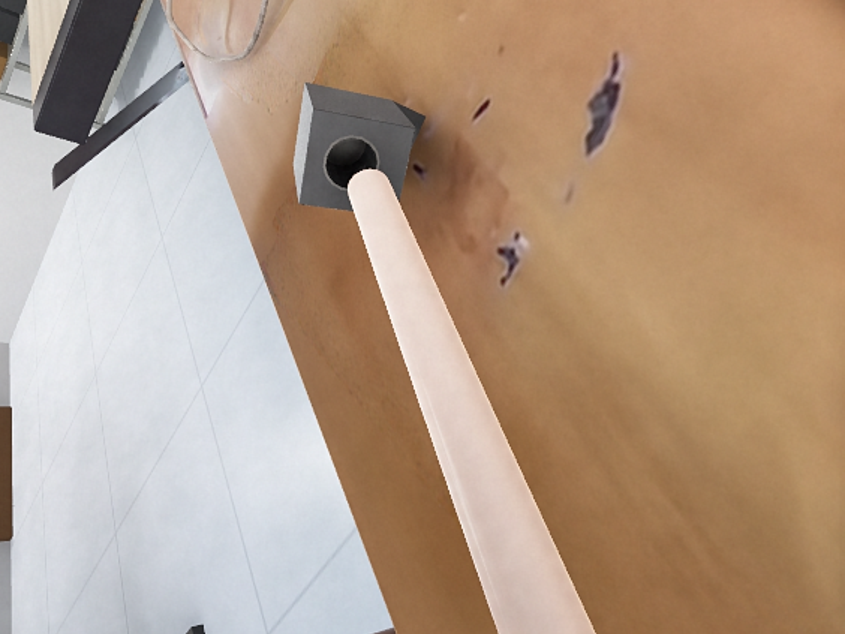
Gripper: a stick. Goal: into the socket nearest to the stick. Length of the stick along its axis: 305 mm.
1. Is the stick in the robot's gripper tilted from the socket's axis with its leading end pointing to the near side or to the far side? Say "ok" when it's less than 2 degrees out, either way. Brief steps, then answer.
Leading end at (368, 187)
50 mm back along its center line: (422, 310)
If it were straight, that would be at (409, 278)
The difference has a component of 36.7 px to the far side
At about 4.51 px/mm, that's 36.7 / 4.51 = 8.1 mm
Its rear end leans asin(8.1 / 50) = 9° that way, so its leading end points to the near side
=> near side

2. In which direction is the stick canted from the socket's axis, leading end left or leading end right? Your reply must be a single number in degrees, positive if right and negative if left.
0

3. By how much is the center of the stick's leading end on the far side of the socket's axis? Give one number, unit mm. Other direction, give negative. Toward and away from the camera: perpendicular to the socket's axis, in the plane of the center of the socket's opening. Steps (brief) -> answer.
Leading end at (368, 187), socket at (351, 164)
Gap along the axis ≈ 15.6 mm
Pushed straight in, it lands at (360, 169)
Its miss has a component of 7.9 px to the far side
Scale that way ≈ 3.53 px/mm
Offset = 7.9 / 3.53 = 2.2 mm
=> 2.2
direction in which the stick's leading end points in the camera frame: [-0.32, -0.58, 0.75]
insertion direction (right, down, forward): [-0.28, -0.46, 0.85]
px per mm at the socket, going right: 3.7
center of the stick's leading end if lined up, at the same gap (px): (359, 182)
